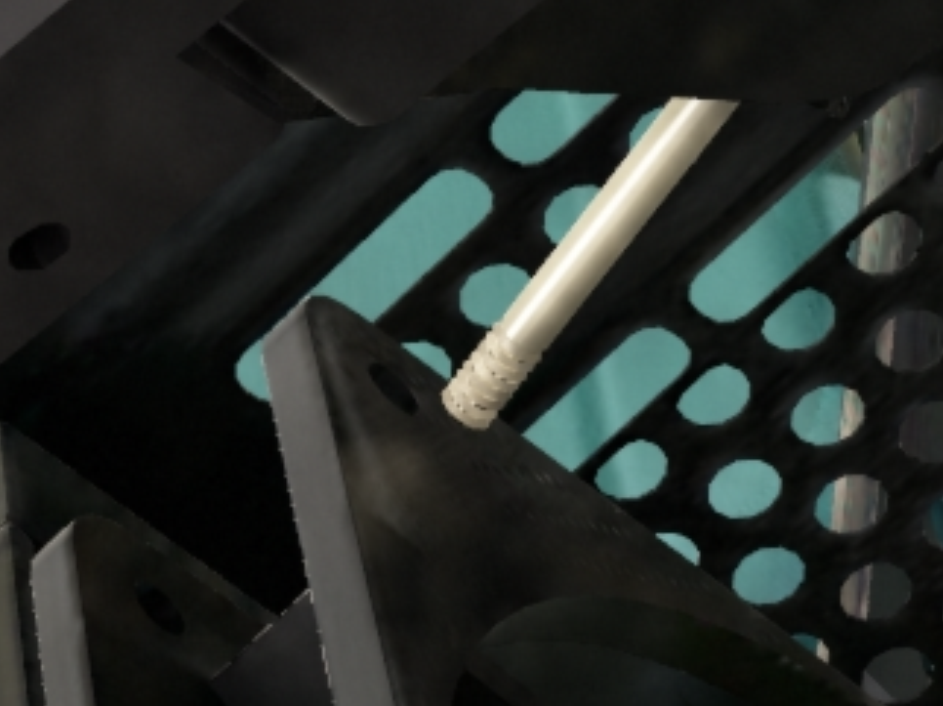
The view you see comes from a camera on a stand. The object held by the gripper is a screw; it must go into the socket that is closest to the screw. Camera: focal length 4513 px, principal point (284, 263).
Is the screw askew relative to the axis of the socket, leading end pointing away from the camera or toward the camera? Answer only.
Away

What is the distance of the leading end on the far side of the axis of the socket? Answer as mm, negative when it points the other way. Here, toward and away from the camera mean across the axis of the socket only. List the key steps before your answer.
Leading end at (461, 413), socket at (392, 389)
Gap along the axis ≈ 2.8 mm
Pushed straight in, it lands at (428, 443)
Its miss has a component of 10.4 px toward the camera
Scale that way ≈ 5.1 px/mm
Offset = 10.4 / 5.1 = 2.0 mm
Final answer: -2.0

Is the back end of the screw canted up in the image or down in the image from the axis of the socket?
Up

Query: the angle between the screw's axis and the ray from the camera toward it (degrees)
61

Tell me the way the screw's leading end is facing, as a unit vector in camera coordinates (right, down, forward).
[-0.52, 0.71, 0.48]

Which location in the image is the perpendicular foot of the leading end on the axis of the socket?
(425, 359)
